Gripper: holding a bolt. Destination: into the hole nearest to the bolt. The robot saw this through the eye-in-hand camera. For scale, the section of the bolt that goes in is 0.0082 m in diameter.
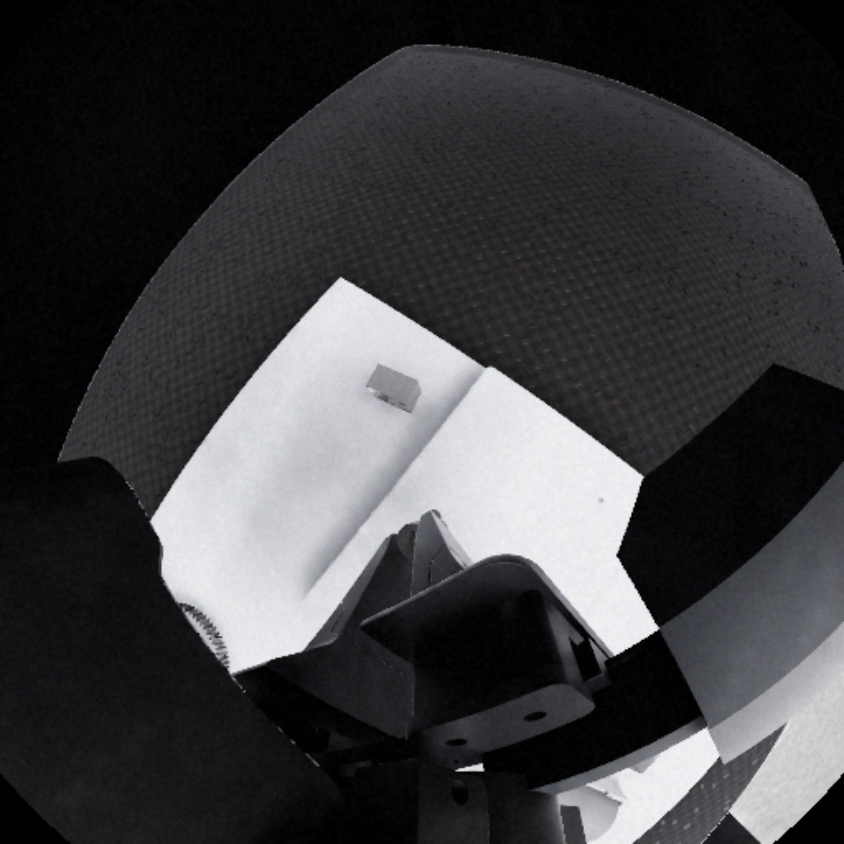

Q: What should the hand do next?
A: Swing the bolt's back end 14° right and 8° up in the image, pivoting on its leading end. Shift the bolt 4.5 mm left and 4.8 mm up in the image. Then slide it straight in.
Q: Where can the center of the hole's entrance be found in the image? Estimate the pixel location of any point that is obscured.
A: x=431, y=518
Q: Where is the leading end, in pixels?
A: x=439, y=529
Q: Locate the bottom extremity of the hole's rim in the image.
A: x=431, y=528
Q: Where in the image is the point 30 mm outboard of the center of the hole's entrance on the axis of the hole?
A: x=424, y=517
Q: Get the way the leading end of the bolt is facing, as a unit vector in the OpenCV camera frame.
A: [0.35, 0.12, 0.93]
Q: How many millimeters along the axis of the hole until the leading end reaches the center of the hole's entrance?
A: Unclear from nearly end-on: probably 1 to 19 mm. A look from the side would help.
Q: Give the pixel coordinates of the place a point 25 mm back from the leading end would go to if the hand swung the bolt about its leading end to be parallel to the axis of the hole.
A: x=434, y=530
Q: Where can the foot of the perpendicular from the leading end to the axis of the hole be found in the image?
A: x=428, y=517
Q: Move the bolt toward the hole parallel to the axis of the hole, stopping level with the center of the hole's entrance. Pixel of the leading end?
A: x=441, y=528
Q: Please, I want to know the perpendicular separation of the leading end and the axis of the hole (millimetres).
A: 6.6 mm
